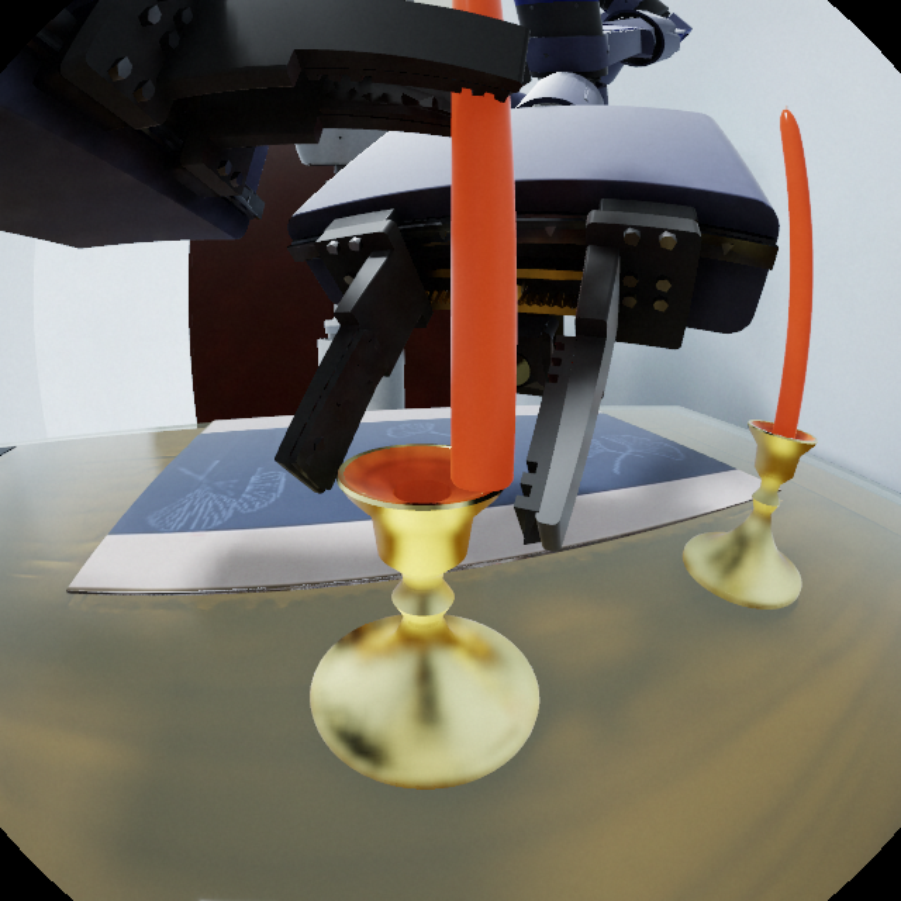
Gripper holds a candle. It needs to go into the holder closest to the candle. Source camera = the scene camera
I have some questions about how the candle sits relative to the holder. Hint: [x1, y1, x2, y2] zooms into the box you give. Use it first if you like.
[100, 150, 660, 710]
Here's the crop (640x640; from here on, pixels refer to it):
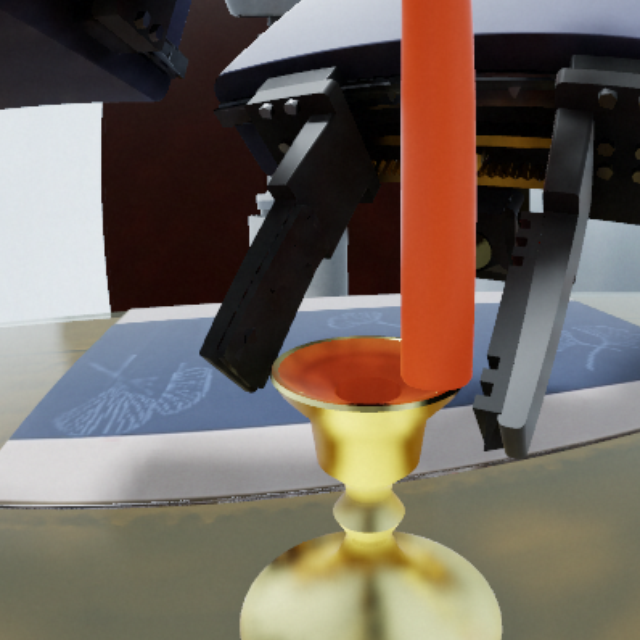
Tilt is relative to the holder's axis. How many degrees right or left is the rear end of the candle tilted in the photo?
2° left.
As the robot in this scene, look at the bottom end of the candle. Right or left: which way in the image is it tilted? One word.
right
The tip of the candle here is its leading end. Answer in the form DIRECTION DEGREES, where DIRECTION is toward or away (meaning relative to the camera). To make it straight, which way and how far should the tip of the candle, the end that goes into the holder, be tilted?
away 4
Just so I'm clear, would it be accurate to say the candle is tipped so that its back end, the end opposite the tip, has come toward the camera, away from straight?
No
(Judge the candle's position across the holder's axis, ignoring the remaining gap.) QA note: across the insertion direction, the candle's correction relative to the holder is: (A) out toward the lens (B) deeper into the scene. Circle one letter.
B
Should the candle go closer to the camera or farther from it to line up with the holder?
Farther
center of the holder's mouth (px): (368, 364)
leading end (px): (436, 380)
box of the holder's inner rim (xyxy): [282, 338, 454, 401]
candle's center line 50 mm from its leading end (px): (437, 67)
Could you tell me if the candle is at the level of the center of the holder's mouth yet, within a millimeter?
yes
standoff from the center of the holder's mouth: 1 mm
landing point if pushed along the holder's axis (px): (436, 383)
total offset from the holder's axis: 14 mm
